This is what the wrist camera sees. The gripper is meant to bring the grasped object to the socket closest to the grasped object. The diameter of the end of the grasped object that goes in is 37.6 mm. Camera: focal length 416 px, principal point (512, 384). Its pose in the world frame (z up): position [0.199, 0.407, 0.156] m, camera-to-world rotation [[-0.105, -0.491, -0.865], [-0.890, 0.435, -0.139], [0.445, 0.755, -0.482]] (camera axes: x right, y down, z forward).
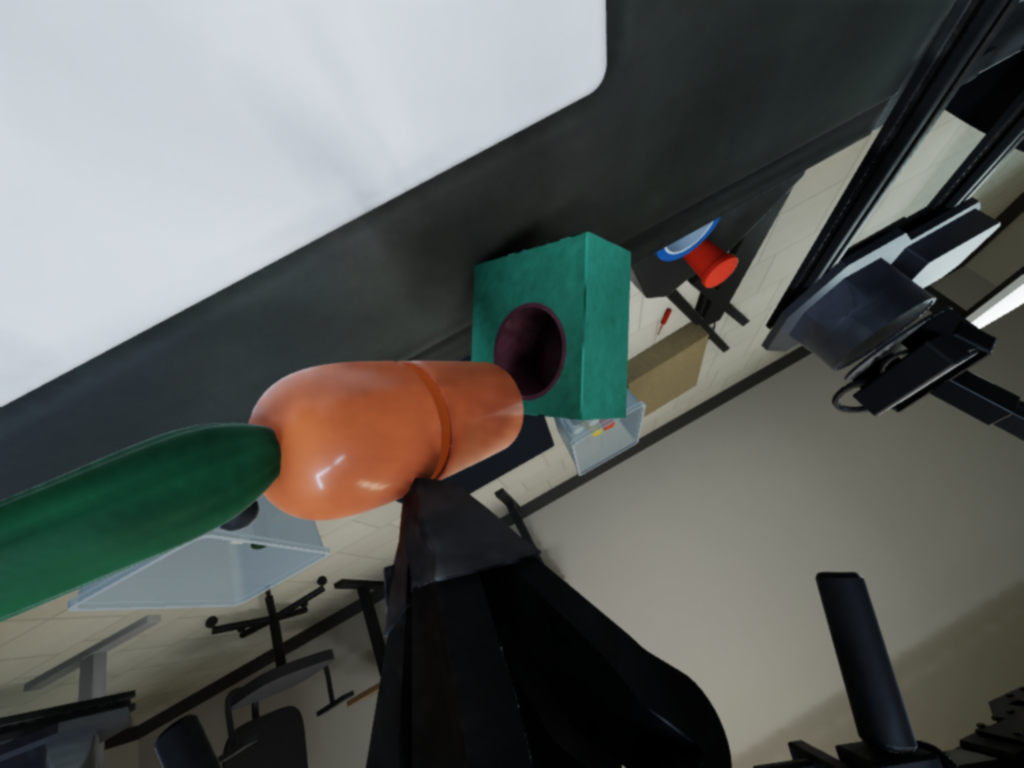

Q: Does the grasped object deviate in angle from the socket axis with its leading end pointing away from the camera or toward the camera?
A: away
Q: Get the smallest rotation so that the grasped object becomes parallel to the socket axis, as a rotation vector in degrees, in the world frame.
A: [-9, 8, 3]
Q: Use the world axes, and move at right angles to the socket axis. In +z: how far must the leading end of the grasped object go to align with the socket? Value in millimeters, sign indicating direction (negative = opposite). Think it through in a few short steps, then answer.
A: Move down in the image ≈ -23.1 mm, along [-0.50, 0.48, 0.72]
Move away from the camera ≈ 9.7 mm, along [-0.52, 0.50, -0.69]
z: -23.1 × 0.72 + 9.7 × -0.69 = -23.3 mm
So: -23.3
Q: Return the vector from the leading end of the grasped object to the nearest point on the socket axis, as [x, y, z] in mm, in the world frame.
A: [6.5, -6.2, -23.4]
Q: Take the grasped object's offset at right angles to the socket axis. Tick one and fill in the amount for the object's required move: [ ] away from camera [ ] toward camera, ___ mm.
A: Away from camera, 9.7 mm
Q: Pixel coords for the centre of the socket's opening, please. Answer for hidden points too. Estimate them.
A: (526, 351)
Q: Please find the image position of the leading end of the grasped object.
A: (485, 407)
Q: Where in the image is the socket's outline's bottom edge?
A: (524, 396)
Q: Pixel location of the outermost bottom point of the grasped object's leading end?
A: (486, 452)
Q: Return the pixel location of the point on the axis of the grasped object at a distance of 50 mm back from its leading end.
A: (370, 432)
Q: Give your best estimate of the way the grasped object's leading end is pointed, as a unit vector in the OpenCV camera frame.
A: [0.58, -0.09, 0.81]
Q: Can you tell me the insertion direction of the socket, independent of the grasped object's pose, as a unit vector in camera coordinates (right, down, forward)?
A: [0.72, 0.03, 0.70]
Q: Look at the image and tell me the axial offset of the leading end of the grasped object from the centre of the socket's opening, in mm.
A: 30.6 mm
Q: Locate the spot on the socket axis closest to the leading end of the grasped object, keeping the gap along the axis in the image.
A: (472, 345)
